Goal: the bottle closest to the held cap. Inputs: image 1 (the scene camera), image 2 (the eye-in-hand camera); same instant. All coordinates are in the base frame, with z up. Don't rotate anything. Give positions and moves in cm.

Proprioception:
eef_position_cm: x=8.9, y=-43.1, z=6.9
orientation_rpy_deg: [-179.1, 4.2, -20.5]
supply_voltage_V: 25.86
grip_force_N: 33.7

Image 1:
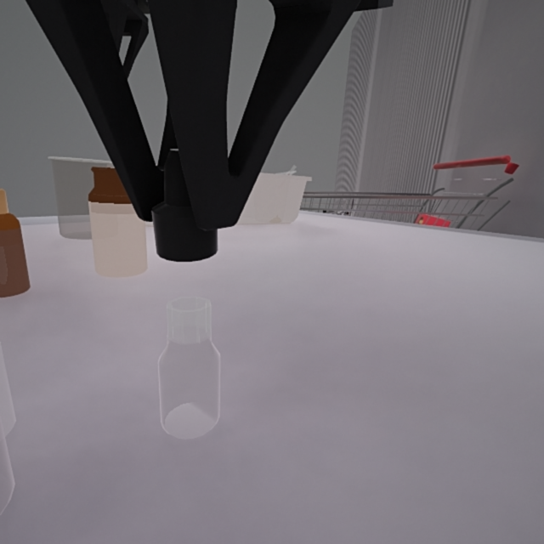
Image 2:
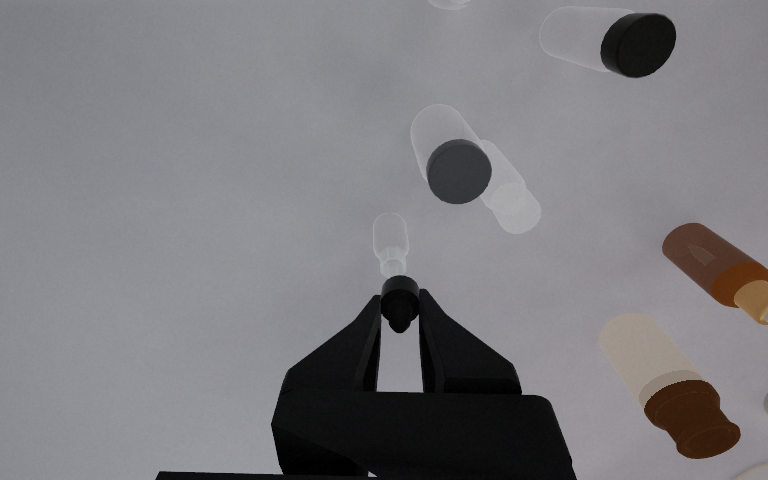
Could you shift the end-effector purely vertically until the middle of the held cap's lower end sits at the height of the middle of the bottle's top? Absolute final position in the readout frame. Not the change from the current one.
x=8.9, y=-43.1, z=5.3
